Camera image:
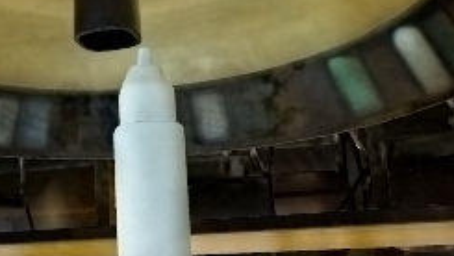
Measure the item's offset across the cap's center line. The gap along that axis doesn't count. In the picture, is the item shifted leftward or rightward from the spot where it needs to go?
It's shifted rightward.
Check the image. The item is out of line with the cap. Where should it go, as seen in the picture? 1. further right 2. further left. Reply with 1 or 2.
2
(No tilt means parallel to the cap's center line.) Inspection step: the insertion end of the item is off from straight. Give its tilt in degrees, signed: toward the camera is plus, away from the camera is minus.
-7°
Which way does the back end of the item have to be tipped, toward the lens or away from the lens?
Away from the lens
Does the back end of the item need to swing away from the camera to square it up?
Yes
